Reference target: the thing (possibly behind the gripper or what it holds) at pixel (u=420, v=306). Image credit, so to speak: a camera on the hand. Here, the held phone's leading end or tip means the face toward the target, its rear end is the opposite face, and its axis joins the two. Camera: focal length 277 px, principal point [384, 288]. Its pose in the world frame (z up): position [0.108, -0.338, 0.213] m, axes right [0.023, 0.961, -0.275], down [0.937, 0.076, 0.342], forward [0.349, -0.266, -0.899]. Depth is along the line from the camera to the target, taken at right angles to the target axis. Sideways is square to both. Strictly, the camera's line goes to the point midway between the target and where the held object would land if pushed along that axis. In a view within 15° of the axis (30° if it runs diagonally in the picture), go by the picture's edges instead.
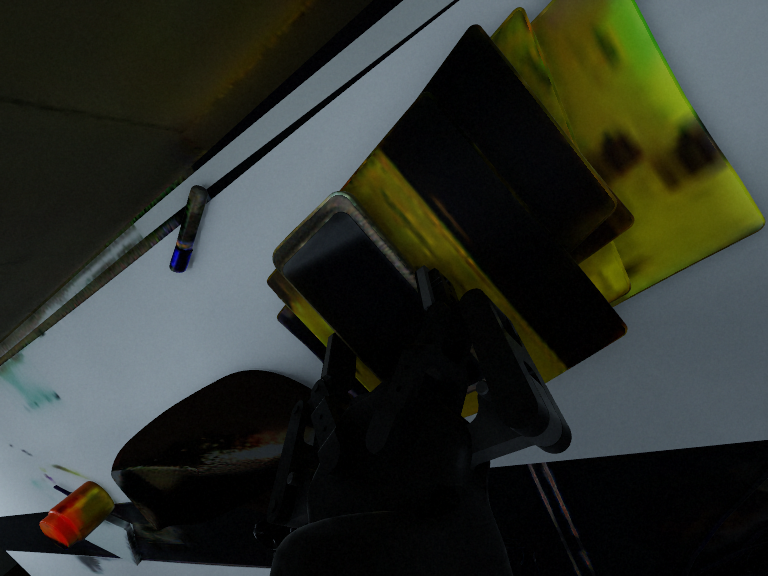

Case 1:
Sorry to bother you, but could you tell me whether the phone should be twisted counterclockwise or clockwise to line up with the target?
Counterclockwise

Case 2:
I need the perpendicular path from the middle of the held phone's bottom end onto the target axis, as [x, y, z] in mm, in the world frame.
[-2.7, 24.4, 0.0]

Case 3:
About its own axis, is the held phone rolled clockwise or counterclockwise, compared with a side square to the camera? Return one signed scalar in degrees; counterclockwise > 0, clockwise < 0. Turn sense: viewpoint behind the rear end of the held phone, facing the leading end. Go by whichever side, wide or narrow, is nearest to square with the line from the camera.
-24

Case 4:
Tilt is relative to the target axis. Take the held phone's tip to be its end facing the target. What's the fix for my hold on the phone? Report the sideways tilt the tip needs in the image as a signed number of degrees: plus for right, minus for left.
3°

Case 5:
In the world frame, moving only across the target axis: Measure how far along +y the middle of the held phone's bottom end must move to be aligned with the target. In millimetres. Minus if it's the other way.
24
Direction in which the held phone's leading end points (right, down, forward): [0.23, -0.36, 0.90]

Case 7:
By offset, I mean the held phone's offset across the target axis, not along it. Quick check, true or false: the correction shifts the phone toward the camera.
True

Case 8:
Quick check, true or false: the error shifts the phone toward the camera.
False
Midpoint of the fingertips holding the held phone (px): [382, 308]
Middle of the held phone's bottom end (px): [384, 310]

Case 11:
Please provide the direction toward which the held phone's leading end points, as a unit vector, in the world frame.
[-0.02, -0.04, -1.00]

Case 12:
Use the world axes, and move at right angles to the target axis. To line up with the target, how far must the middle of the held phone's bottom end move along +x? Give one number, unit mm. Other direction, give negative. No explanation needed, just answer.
-3
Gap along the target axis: 6 mm
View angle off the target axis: 26°

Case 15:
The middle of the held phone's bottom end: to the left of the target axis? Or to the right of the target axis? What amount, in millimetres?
Left, 21 mm
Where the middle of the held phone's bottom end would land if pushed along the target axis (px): [386, 307]
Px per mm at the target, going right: 1.5
